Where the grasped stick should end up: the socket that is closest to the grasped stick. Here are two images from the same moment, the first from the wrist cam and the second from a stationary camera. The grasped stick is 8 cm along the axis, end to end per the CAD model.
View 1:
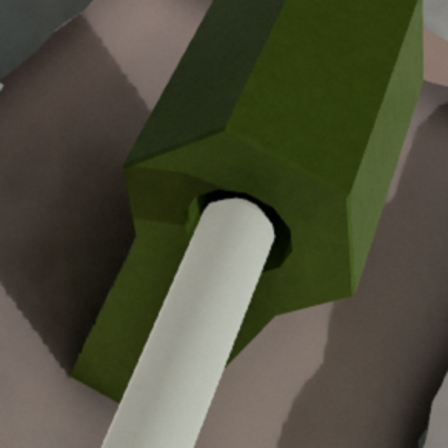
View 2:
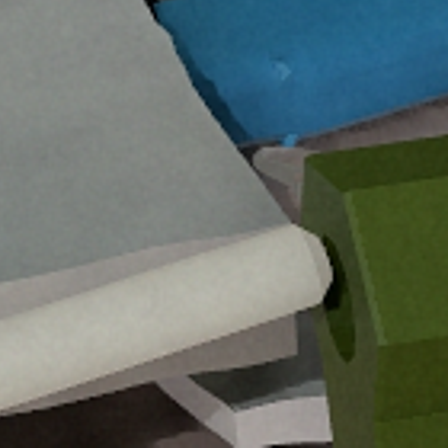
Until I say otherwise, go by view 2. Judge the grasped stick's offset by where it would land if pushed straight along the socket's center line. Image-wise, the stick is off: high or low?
High
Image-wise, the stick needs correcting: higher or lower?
Lower
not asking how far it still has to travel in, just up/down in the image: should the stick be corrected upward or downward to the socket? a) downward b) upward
a
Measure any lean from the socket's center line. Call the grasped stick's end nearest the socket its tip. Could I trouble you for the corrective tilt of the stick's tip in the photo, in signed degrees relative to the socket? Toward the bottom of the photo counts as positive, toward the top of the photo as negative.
+9°
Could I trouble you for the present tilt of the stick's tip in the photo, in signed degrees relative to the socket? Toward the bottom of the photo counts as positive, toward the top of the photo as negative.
-9°
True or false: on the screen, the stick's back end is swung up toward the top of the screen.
False
